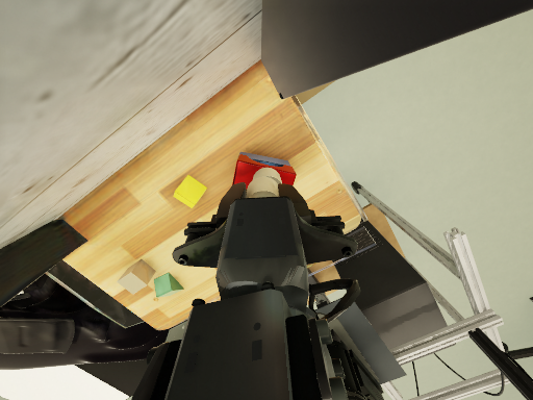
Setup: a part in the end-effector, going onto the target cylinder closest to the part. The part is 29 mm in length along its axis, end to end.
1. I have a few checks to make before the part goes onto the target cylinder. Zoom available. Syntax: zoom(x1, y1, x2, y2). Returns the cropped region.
zoom(220, 140, 330, 250)
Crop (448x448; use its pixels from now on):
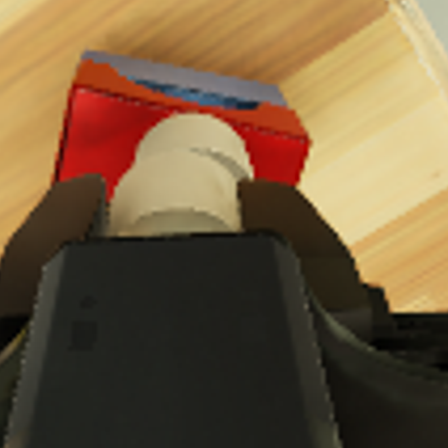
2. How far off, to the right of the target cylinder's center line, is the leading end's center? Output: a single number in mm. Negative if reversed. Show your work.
Leading end at (178, 214), target cylinder at (195, 211)
Gap along the axis ≈ 6.8 mm
Pushed straight on, it lands at (177, 203)
Its miss has a component of 16.8 px left
Scale that way ≈ 4.65 px/mm
Offset = 16.8 / 4.65 = 3.6 mm
So: -3.6
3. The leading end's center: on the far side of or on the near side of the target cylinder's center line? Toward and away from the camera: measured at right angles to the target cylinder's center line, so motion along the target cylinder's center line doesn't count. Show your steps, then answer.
Leading end at (178, 214), target cylinder at (195, 211)
Gap along the axis ≈ 6.8 mm
Pushed straight on, it lands at (177, 203)
Its miss has a component of 9.1 px to the near side
Scale that way ≈ 4.35 px/mm
Offset = 9.1 / 4.35 = 2.1 mm
So: near side
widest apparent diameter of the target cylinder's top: 131 px
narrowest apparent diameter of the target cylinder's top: 122 px
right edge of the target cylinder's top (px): (261, 206)
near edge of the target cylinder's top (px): (191, 147)
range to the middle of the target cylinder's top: 18.7 cm
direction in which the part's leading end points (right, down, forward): [-0.02, -0.43, 0.90]
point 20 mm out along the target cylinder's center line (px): (198, 248)
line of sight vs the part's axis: 24°
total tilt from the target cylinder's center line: 2°
